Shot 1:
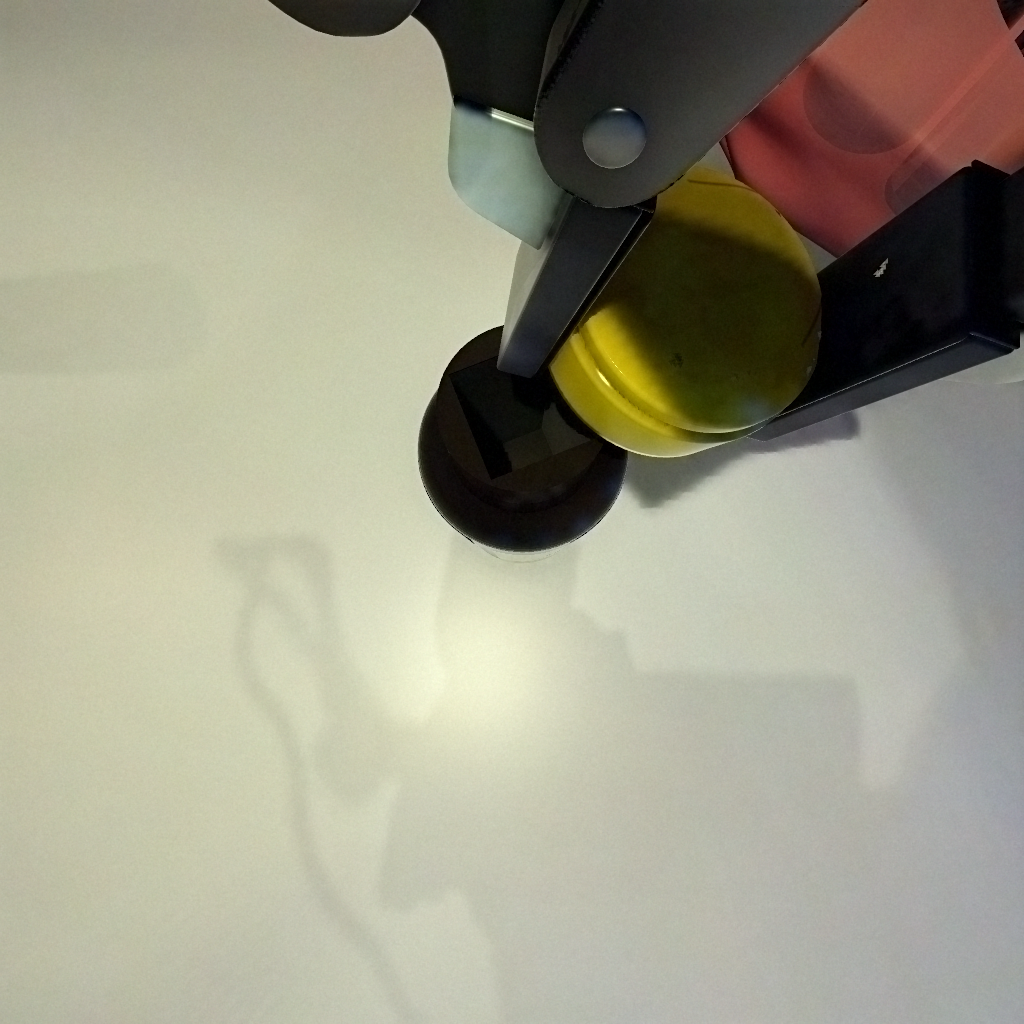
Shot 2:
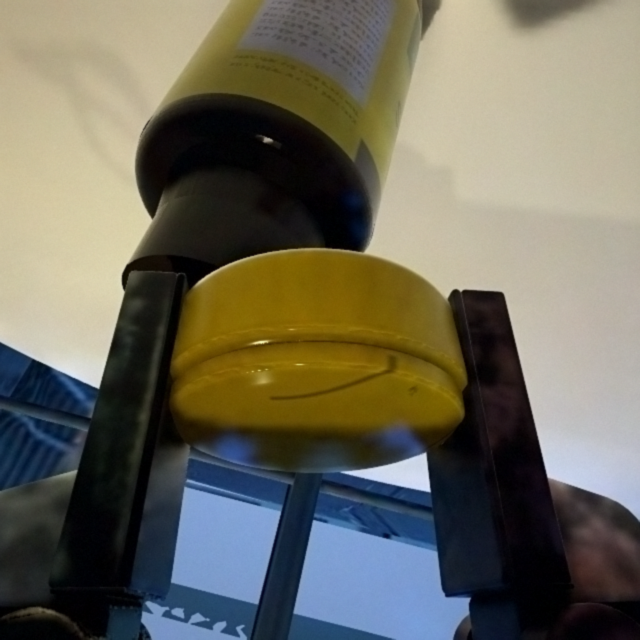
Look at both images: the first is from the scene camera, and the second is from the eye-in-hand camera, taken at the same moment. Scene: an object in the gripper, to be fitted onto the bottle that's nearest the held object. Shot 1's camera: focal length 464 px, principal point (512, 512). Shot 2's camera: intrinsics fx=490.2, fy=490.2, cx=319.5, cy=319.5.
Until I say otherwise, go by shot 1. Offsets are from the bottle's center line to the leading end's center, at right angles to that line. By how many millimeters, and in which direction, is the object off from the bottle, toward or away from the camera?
15.6 mm away from the camera

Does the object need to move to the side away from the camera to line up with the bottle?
No

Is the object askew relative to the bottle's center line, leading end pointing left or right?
left
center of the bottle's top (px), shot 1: (524, 404)
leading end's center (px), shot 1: (654, 341)
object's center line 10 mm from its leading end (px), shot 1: (690, 308)
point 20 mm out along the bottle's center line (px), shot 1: (527, 350)
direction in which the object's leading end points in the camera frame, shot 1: [-0.23, 0.12, 0.97]
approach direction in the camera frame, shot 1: [0.01, 0.14, 0.99]
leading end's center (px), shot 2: (315, 336)
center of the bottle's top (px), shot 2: (208, 314)
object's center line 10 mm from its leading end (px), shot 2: (315, 398)
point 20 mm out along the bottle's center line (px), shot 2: (164, 418)
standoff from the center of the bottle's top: 5.8 mm
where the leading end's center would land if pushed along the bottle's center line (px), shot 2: (324, 304)
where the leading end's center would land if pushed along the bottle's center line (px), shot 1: (645, 357)

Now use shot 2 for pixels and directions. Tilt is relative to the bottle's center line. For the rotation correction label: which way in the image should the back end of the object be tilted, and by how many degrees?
Left, 13°

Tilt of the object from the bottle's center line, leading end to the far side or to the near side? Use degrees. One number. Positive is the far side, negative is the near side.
4

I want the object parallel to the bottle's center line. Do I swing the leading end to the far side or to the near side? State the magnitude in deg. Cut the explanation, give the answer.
near side, 4°
